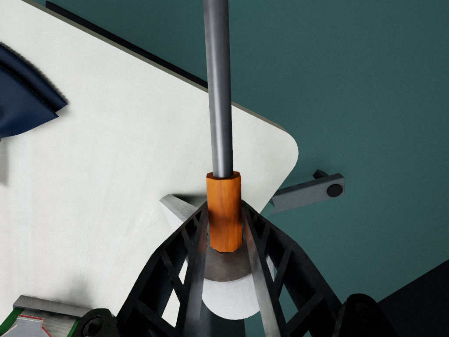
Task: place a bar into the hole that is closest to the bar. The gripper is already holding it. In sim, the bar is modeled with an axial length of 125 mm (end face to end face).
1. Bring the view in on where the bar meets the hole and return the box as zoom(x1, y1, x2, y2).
zoom(130, 110, 330, 310)
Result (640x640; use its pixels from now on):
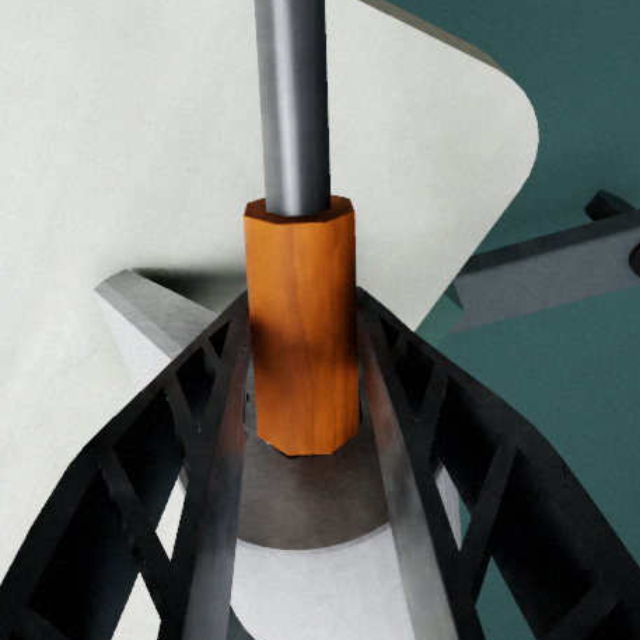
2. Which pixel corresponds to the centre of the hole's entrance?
(309, 410)
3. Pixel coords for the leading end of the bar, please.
(308, 422)
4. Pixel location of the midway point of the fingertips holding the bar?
(303, 298)
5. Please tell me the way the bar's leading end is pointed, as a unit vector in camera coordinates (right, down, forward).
[0.04, 0.97, 0.25]
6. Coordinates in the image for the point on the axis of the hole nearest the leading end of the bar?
(305, 392)
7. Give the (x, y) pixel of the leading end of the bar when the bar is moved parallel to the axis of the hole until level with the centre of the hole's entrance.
(312, 439)
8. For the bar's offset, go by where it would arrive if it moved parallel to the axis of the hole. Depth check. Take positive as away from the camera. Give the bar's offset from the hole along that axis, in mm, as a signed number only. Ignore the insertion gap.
-7
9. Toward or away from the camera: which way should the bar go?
Away from the camera
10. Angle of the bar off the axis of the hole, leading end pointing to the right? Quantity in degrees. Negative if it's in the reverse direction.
-10
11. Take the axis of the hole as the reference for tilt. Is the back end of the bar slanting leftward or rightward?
It slants rightward.
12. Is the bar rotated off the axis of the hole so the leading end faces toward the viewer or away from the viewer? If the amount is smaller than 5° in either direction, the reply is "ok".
toward
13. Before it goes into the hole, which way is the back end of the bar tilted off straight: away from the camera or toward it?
The back end is tilted 14° away from the camera.
